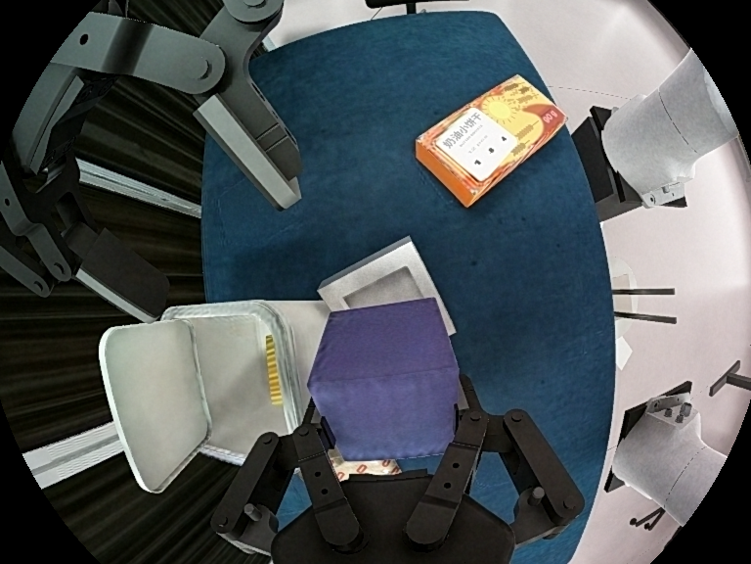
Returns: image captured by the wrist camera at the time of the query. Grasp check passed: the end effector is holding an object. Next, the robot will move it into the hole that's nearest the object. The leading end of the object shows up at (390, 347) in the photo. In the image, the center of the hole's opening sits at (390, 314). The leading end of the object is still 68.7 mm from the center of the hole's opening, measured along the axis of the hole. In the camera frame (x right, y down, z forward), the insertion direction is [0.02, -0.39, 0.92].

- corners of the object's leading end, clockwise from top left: (330, 310), (435, 295), (440, 376), (353, 387)
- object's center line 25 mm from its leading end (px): (390, 371)
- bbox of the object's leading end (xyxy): [330, 295, 440, 387]
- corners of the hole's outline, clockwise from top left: (338, 299), (406, 265), (439, 327), (376, 354)
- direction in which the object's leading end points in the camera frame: [0.03, -0.40, 0.92]
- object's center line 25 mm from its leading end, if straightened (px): (391, 370)
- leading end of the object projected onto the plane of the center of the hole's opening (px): (388, 303)

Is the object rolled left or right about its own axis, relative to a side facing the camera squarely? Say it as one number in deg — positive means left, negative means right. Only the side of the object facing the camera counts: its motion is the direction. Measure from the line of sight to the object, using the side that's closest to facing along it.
7

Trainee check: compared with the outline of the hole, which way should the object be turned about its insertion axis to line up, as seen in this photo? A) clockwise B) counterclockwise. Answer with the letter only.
B

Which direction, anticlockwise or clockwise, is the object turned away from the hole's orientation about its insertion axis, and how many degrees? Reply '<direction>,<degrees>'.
clockwise,19

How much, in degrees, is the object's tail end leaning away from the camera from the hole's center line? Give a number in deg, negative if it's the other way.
1

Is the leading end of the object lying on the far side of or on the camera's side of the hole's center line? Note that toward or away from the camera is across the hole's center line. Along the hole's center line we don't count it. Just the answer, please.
camera's side
